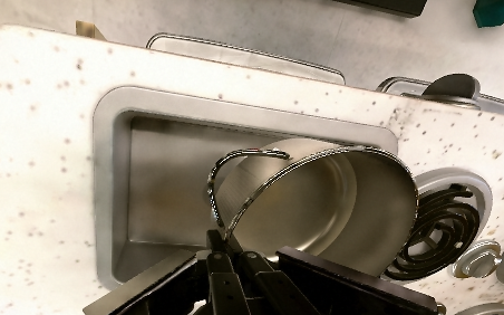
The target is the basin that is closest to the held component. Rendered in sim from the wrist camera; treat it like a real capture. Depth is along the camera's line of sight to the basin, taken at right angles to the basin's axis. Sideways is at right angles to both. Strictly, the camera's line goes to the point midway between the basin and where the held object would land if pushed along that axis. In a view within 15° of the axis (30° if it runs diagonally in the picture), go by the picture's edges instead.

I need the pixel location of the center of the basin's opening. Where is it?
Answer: (238, 222)
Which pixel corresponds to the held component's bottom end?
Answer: (275, 208)
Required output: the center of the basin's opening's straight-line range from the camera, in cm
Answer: 23.6 cm
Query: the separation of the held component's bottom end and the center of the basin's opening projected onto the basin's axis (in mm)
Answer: 11.8
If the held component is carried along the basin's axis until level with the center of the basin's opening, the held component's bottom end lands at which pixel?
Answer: (269, 203)
